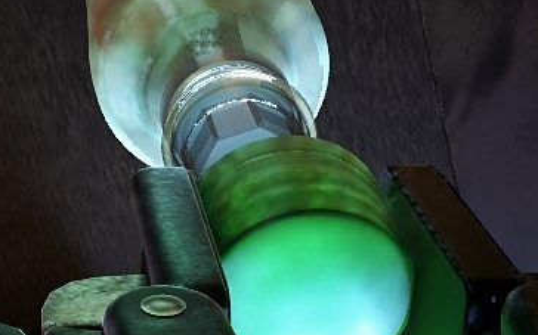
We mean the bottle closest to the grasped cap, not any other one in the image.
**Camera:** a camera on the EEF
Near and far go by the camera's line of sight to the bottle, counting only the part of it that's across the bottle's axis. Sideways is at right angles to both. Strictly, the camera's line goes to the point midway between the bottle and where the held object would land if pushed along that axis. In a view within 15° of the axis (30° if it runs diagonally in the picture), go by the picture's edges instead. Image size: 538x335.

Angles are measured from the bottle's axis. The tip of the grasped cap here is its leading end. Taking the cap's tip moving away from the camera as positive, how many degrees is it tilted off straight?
-10°

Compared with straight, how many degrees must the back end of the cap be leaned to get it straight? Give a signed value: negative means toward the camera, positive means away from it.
-10°

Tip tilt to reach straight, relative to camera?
10° away from the camera.

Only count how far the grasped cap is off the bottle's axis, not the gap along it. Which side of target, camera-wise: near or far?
Near.

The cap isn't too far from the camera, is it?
No, it isn't.
